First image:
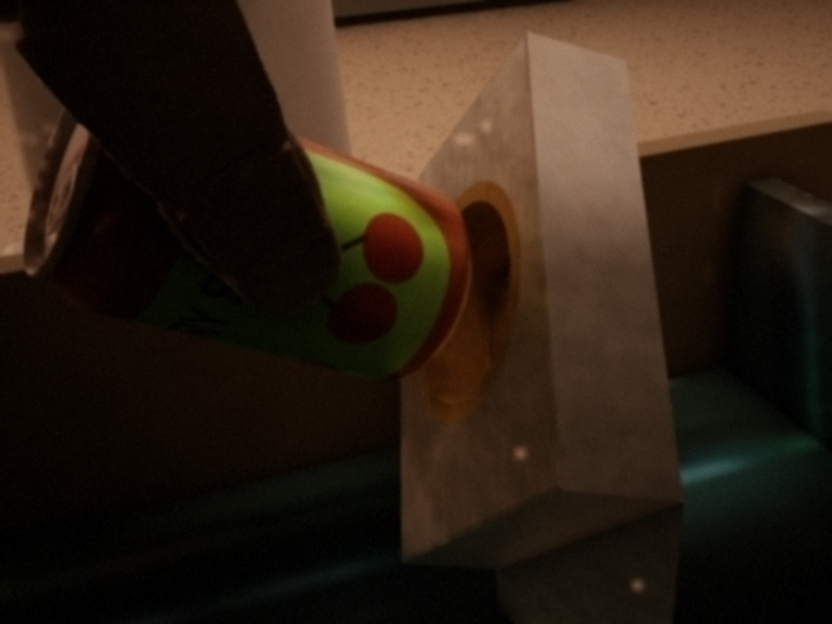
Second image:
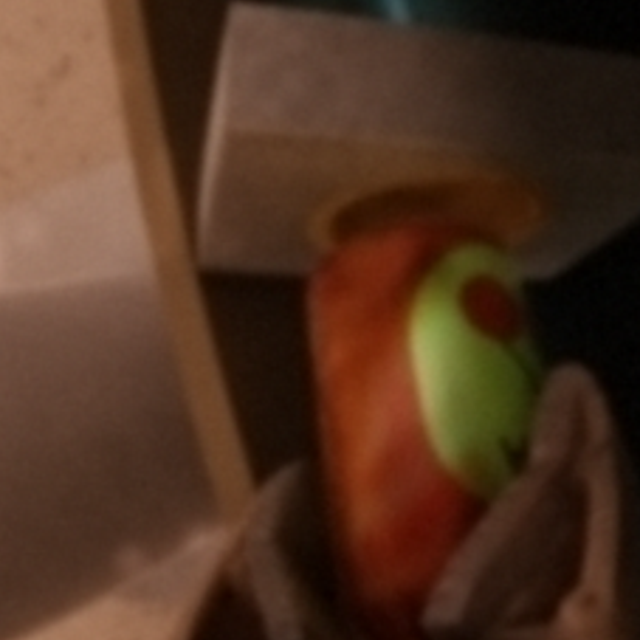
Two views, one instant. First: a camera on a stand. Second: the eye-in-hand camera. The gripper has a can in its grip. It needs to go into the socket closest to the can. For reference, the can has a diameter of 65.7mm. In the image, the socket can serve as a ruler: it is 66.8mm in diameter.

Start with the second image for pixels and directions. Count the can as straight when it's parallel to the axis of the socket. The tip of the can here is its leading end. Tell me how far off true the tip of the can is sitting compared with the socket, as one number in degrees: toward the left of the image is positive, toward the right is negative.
5°
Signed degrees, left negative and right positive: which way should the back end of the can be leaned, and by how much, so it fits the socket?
-5°
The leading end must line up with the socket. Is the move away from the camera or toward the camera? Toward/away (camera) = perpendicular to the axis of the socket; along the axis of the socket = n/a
Toward
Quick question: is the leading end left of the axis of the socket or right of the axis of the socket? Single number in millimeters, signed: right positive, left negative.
-9.3
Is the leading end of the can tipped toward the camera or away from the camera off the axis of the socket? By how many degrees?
13° away
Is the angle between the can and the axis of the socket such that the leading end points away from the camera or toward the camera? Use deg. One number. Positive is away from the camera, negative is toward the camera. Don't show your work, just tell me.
+13
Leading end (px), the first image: (426, 291)
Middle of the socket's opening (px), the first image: (462, 301)
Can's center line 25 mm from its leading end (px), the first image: (364, 272)
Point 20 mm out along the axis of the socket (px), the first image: (405, 291)
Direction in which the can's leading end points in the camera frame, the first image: [0.81, 0.24, 0.54]
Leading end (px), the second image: (407, 259)
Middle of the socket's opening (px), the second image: (433, 225)
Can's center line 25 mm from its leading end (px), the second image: (420, 328)
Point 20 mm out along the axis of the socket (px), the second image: (439, 285)
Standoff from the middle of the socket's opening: 8.5 mm
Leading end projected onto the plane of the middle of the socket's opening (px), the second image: (405, 235)
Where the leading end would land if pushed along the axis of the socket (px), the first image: (449, 295)
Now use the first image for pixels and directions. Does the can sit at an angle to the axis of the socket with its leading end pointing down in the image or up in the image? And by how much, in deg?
6° down
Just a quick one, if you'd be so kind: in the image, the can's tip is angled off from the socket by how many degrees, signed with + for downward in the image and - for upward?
+6°
